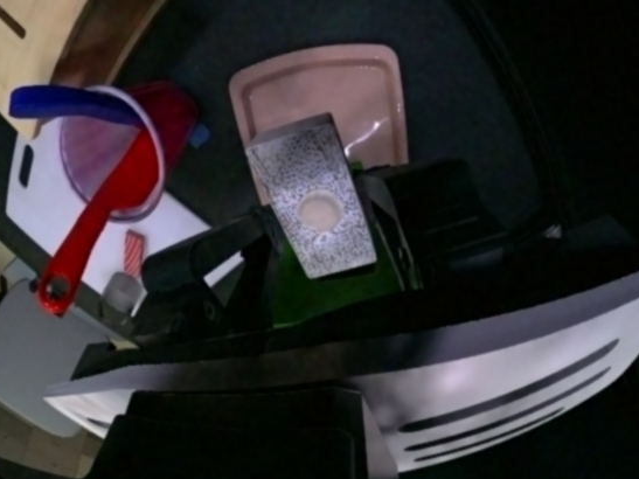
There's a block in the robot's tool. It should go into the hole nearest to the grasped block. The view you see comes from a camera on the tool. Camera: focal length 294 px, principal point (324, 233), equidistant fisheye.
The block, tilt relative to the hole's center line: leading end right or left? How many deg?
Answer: 8 deg right
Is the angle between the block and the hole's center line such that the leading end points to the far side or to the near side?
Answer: Near side
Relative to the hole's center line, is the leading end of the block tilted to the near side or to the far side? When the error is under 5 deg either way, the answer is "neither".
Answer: neither
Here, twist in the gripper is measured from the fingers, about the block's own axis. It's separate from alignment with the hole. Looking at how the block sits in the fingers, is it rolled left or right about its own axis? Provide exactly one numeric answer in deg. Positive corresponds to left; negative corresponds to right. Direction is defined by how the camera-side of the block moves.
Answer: 1
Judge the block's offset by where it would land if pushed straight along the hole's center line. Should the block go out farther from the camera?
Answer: Yes
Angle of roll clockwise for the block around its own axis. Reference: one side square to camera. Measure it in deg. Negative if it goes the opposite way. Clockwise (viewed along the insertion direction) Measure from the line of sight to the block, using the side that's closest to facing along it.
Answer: 11
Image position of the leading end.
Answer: (341, 257)
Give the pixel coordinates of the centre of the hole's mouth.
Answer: (343, 264)
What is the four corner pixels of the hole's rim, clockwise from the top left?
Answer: (312, 256), (371, 246), (378, 272), (312, 283)
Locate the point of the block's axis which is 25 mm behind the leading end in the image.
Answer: (326, 219)
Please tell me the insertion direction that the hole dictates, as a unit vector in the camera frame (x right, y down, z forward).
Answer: [0.19, 0.78, 0.59]
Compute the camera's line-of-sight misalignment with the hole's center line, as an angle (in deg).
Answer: 47
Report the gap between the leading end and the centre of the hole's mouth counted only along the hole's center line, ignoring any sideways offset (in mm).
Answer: 15.5
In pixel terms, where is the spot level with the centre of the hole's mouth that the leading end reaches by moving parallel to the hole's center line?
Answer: (345, 277)
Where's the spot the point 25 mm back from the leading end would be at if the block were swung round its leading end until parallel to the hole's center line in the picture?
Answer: (333, 218)
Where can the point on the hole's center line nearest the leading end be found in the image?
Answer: (339, 244)
